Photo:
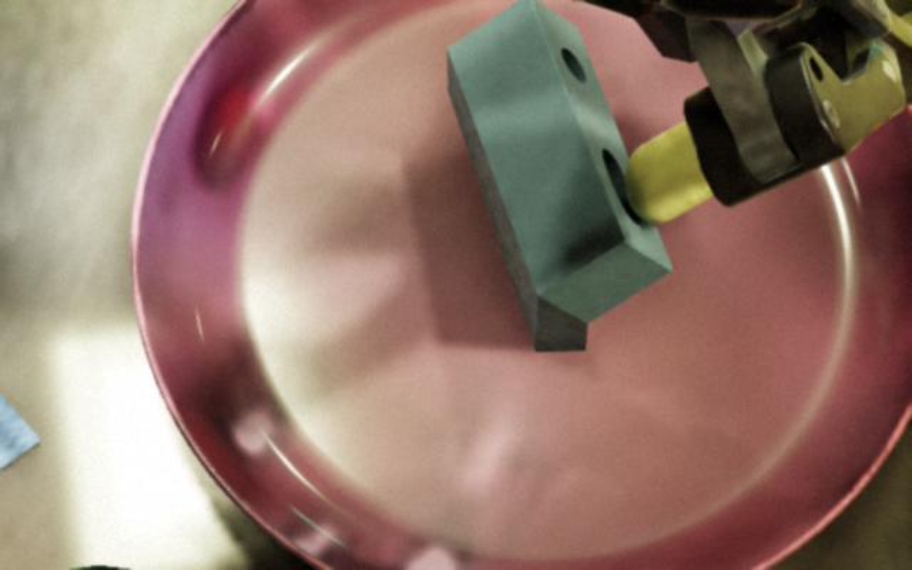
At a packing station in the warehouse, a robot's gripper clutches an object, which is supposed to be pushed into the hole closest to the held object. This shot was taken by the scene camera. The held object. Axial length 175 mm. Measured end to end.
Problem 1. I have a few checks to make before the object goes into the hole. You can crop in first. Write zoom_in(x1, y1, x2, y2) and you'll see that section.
zoom_in(560, 120, 740, 300)
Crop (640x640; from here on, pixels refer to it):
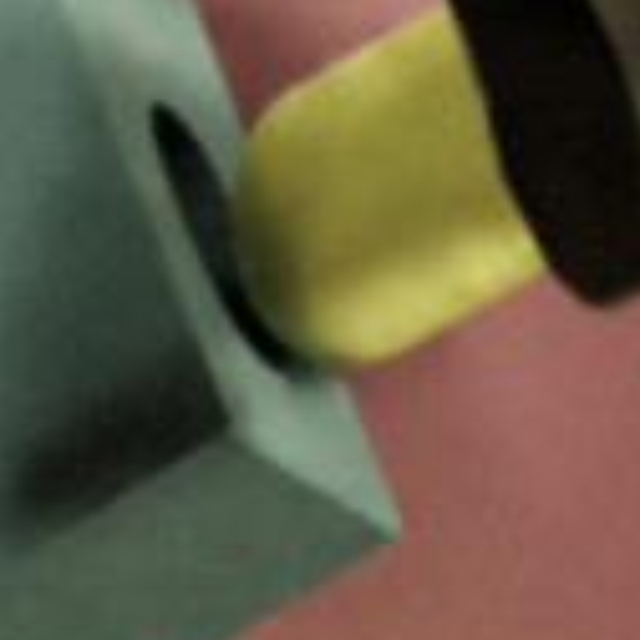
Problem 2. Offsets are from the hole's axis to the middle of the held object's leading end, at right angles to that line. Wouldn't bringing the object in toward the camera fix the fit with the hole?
No
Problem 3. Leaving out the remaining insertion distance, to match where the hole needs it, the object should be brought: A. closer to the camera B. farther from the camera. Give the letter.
B
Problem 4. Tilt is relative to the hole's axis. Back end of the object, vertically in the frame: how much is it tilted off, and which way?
3°, down
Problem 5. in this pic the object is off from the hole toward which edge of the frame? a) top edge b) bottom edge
b
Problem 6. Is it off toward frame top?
No
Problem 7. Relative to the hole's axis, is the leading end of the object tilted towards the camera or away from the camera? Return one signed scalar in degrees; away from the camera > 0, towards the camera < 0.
6
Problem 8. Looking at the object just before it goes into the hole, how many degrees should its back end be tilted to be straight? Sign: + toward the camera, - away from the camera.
-6°
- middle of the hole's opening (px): [218, 236]
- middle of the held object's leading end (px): [245, 275]
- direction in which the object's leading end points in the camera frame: [-0.78, 0.44, 0.46]
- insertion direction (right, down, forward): [-0.79, 0.50, 0.36]
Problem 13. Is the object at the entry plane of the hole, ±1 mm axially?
yes
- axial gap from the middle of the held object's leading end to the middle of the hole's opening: 0.7 mm
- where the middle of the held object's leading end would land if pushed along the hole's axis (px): [236, 281]
